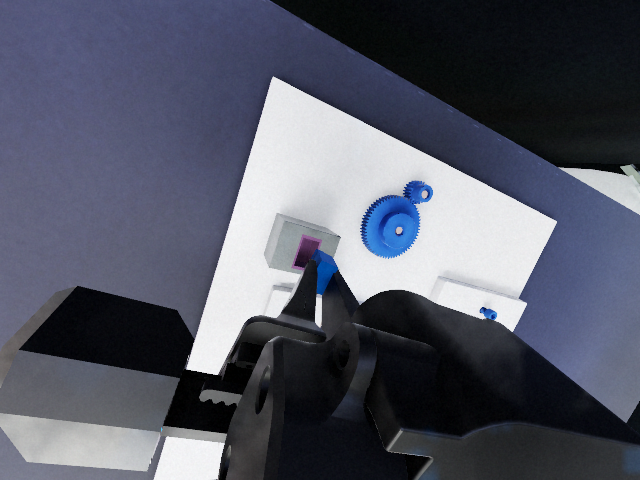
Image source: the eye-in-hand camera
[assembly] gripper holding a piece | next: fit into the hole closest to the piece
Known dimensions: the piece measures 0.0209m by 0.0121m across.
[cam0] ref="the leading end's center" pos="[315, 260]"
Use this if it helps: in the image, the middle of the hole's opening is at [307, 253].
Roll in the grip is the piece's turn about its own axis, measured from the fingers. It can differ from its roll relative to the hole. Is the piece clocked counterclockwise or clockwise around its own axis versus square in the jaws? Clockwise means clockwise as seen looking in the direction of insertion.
clockwise
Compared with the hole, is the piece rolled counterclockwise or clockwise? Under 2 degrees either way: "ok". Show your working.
Across its leading end, its midline runs from [309, 270] to [321, 250]
Matched to the hole, that would run from [311, 270] to [319, 250]
So it's rolled about 8° clockwise
So: clockwise
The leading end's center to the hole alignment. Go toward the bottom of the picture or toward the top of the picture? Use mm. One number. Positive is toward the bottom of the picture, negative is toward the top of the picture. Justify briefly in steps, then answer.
Leading end at [315, 260], hole at [307, 253]
Gap along the axis ≈ 20.6 mm
Pushed straight in, it lands at [307, 251]
Its miss has a component of 2.3 px toward the top of the picture
Scale that way ≈ 1.22 px/mm
Offset = 2.3 / 1.22 = 1.9 mm
So: 1.9
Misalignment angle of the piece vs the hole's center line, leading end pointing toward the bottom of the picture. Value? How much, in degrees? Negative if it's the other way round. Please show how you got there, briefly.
Leading end at [315, 260]
20 mm back along its center line: [320, 273]
If it were straight, that would be at [325, 271]
The difference has a component of 2.2 px toward the bottom of the picture
At about 1.46 px/mm, that's 2.2 / 1.46 = 1.5 mm
Its back end leans asin(1.5 / 20) = 4° that way, so its leading end points toward the top of the picture
So: -4
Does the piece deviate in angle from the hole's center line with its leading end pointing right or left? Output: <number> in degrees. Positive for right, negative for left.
9
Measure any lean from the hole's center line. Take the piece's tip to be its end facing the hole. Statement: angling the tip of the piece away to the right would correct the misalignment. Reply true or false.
false
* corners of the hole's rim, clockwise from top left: [303, 237], [320, 242], [310, 269], [293, 265]
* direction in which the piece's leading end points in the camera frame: [-0.16, -0.35, 0.92]
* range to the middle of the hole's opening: 20.6 cm
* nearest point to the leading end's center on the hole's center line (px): [315, 263]
